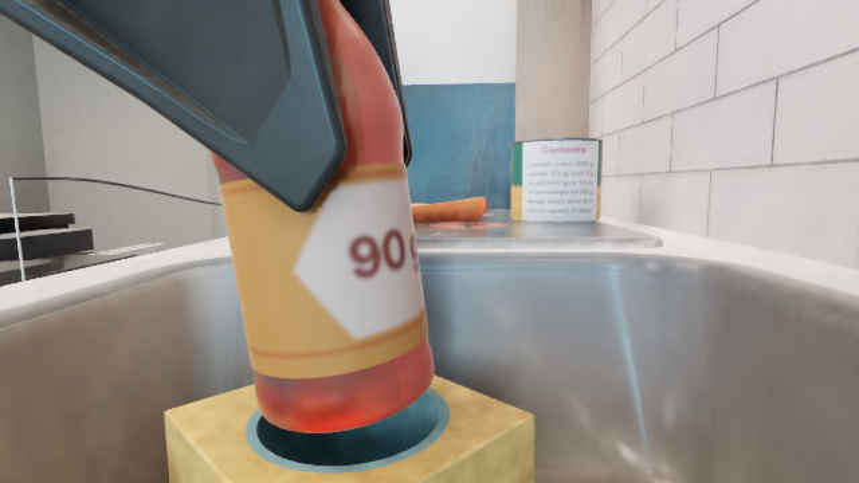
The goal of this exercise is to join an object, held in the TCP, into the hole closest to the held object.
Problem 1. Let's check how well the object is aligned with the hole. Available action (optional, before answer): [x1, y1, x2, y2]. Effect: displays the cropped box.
[140, 73, 550, 483]
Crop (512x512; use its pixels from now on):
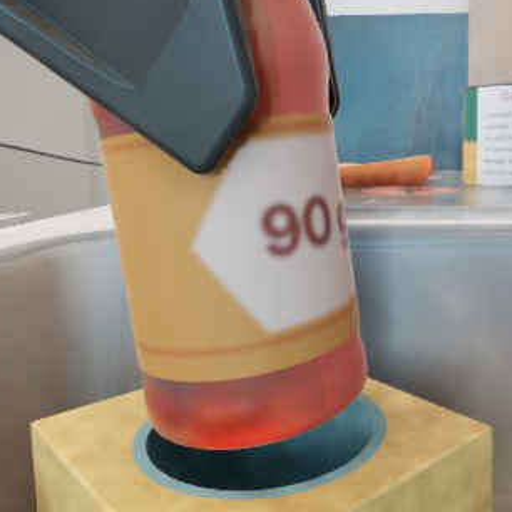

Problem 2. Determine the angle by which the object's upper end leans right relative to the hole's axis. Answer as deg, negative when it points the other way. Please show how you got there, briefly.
Leading end at (262, 399)
30 mm back along its center line: (233, 212)
If it were straight, that would be at (256, 211)
The difference has a component of 23.8 px left
At about 6.68 px/mm, that's 23.8 / 6.68 = 3.6 mm
Its upper end leans asin(3.6 / 30) = 7° that way, so its leading end points right
Answer: -7

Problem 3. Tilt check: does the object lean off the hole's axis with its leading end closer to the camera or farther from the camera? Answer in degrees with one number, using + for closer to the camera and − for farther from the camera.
1

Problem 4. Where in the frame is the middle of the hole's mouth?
(263, 425)

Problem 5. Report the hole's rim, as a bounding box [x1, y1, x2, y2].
[146, 381, 374, 490]

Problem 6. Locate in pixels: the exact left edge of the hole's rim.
(146, 436)

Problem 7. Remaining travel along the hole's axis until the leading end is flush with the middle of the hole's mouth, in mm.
4.5 mm

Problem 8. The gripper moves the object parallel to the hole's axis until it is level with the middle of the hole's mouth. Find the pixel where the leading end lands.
(263, 426)

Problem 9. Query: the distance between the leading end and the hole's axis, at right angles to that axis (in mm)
0.2 mm
